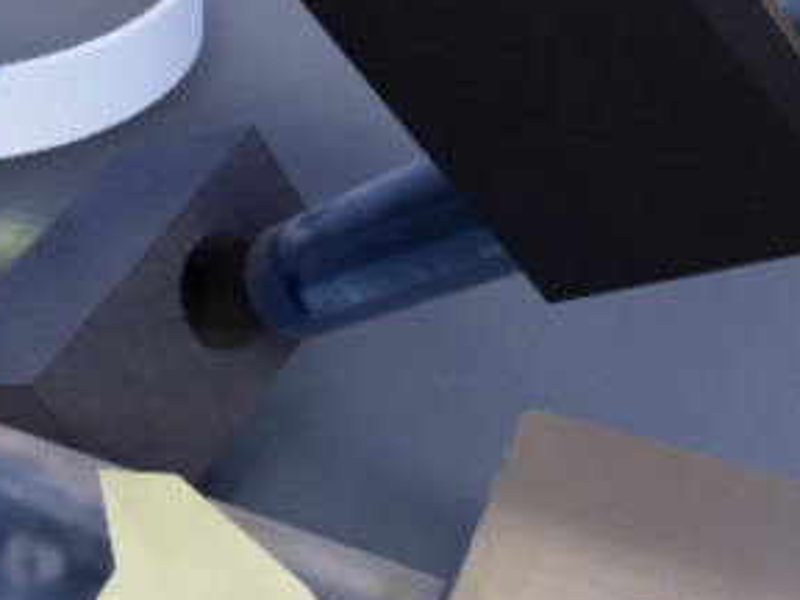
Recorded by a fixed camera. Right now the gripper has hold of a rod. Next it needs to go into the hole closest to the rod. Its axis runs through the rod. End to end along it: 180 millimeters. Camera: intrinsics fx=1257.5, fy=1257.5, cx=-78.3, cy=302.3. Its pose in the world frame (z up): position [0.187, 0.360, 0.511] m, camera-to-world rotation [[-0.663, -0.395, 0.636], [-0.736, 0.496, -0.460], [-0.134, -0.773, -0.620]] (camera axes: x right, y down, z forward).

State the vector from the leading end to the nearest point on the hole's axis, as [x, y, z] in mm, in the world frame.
[1.3, 6.6, 2.2]
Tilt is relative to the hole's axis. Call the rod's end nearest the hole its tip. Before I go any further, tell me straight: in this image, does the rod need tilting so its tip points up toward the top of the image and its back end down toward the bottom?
Yes
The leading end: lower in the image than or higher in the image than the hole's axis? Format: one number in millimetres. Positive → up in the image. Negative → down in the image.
0.6
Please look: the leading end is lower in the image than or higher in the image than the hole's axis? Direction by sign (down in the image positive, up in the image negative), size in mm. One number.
-0.6
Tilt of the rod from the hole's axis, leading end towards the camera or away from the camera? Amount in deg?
Away, 11 deg
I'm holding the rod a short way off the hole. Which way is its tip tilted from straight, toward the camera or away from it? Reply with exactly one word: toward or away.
away
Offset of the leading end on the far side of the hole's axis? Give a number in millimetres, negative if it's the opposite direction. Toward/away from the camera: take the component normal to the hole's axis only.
7.0
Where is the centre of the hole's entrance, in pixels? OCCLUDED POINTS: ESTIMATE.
[226, 292]
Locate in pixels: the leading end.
[295, 282]
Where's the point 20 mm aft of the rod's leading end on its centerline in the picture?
[408, 238]
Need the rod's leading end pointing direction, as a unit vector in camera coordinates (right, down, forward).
[-0.32, 0.21, 0.92]
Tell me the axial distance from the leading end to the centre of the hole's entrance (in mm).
4.3 mm
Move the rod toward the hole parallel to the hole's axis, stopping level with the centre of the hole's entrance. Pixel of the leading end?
[268, 284]
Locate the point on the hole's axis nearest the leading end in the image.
[252, 290]
